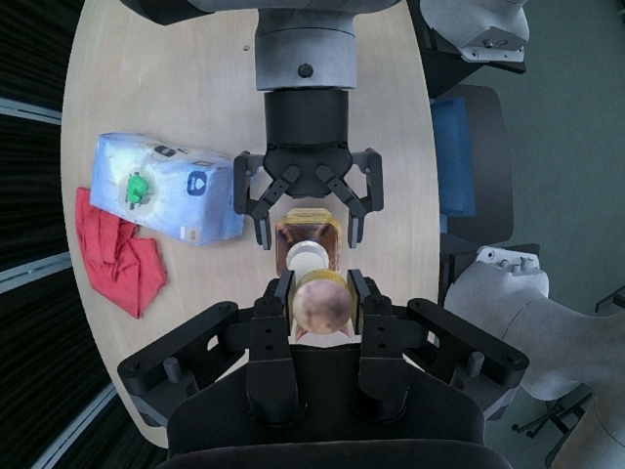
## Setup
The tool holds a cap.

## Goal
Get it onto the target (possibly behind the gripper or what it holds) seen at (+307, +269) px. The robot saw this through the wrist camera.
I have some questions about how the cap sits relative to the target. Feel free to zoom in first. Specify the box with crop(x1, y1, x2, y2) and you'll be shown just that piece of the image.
crop(250, 240, 360, 350)
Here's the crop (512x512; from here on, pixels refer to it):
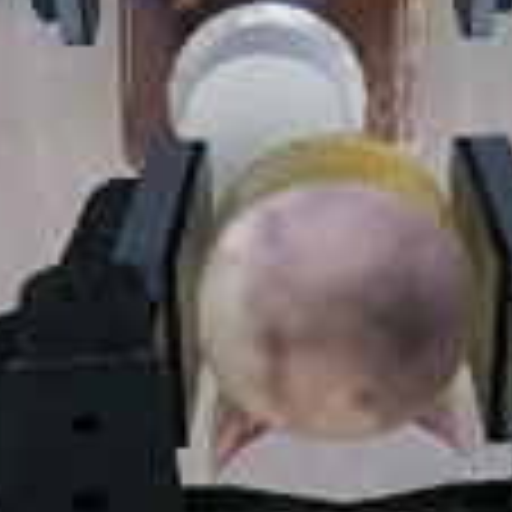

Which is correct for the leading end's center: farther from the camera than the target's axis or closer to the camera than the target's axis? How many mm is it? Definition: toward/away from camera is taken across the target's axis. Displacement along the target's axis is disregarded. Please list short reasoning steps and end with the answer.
Leading end at (332, 258), target at (264, 138)
Gap along the axis ≈ 27.3 mm
Pushed straight on, it lands at (325, 188)
Its miss has a component of 52.2 px farther from the camera
Scale that way ≈ 6.55 px/mm
Offset = 52.2 / 6.55 = 8.0 mm
=> Farther, 8.0 mm

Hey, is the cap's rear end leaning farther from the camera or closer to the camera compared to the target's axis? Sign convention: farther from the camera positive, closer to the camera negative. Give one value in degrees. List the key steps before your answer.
If it were straight, the cap would be seen about 22° from end-on
It's seen about 17° from end-on
Its rear end leans 22 - 17 = 5° closer to the camera, so its leading end points farther from the camera
=> -5
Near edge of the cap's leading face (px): (329, 133)
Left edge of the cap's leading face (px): (206, 261)
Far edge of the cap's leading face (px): (335, 376)
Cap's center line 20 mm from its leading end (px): (335, 309)
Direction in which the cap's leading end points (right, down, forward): [0.02, -0.06, 1.00]
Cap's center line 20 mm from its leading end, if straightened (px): (339, 325)
